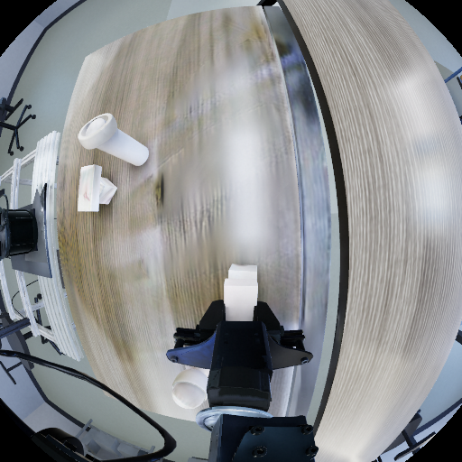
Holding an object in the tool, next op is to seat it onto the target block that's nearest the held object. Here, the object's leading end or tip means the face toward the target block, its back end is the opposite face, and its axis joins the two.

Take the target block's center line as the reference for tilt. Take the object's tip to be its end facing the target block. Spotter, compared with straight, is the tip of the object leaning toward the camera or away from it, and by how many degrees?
Toward the camera, 8°

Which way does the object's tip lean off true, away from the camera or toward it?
Toward

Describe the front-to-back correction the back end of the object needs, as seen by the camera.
Leaning toward the camera

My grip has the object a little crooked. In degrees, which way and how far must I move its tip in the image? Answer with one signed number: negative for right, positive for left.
-6°

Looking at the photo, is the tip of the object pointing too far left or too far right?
It's pointing too far left.

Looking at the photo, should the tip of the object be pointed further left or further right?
It should be pointed further right.
